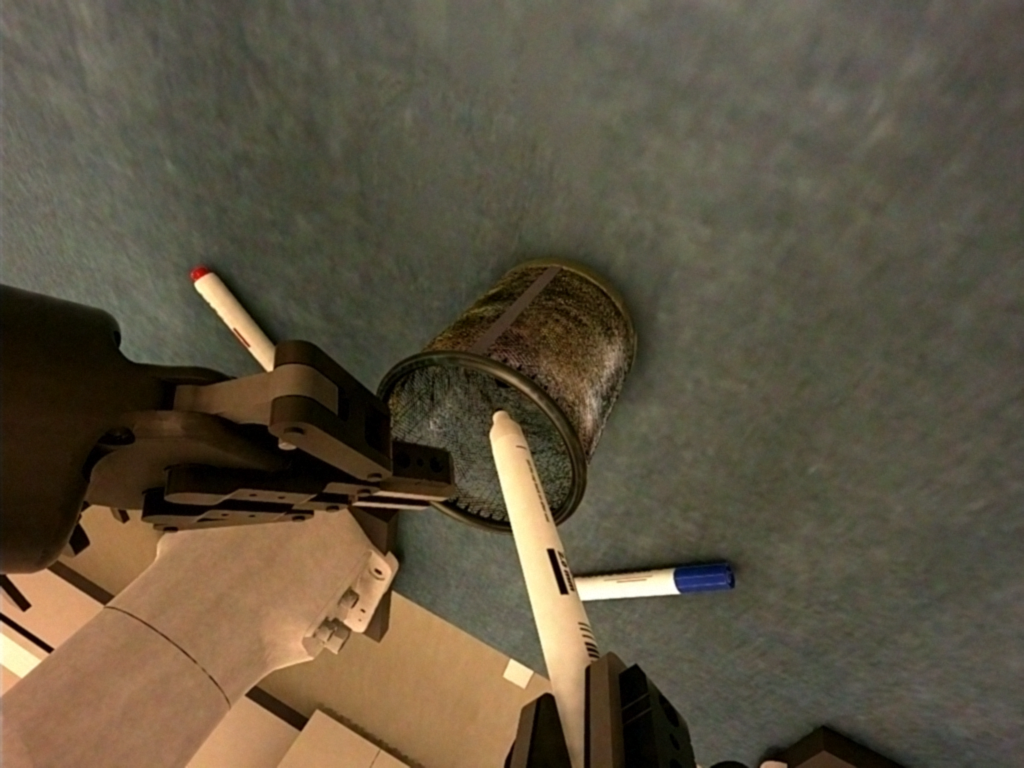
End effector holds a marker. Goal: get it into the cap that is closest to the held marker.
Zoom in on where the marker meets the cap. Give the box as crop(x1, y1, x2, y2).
crop(380, 300, 570, 490)
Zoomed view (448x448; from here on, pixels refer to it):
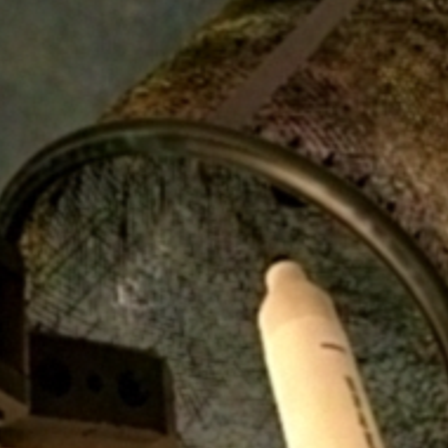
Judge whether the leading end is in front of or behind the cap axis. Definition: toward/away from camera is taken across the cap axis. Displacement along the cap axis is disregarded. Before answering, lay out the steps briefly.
Leading end at [278, 256], cap at [301, 182]
Gap along the axis ≈ 34.2 mm
Pushed straight in, it lands at [252, 156]
Its miss has a component of 38.4 px toward the viewer
Scale that way ≈ 4.01 px/mm
Offset = 38.4 / 4.01 = 9.6 mm
So: in front
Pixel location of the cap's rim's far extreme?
[307, 206]
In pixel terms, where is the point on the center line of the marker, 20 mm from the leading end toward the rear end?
[299, 324]
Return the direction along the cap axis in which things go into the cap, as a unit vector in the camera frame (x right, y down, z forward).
[-0.18, -0.56, 0.81]
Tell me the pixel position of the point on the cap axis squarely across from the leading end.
[332, 282]
